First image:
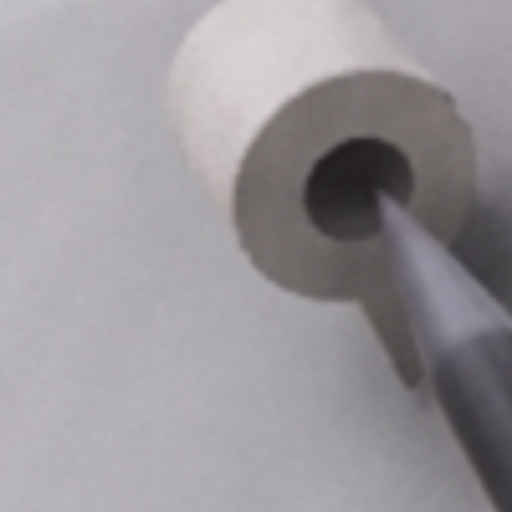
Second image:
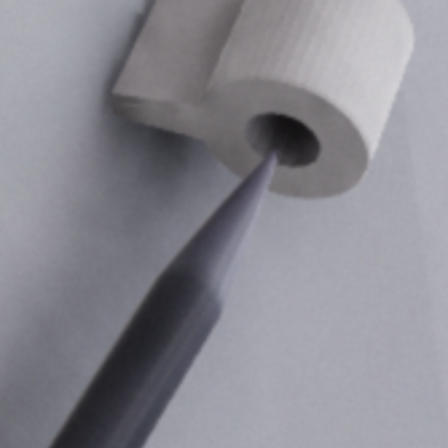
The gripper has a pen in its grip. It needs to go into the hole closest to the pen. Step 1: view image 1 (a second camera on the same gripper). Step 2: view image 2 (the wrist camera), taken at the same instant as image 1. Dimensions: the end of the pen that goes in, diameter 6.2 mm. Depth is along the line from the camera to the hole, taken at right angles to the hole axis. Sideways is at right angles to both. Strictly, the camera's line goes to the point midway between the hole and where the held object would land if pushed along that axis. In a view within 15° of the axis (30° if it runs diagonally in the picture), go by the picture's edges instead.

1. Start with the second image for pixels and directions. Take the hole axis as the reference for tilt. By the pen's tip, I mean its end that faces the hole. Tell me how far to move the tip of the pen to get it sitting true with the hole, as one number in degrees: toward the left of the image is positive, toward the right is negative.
7.0°
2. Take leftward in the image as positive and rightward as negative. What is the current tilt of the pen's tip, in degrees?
-7.0°
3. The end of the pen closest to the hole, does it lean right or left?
It leans right.
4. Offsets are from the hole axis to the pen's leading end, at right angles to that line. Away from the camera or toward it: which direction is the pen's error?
Away from the camera.
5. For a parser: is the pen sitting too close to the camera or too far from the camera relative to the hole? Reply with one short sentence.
It is too far from the camera.
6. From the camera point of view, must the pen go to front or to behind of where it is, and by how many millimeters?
To front, 1.5 mm
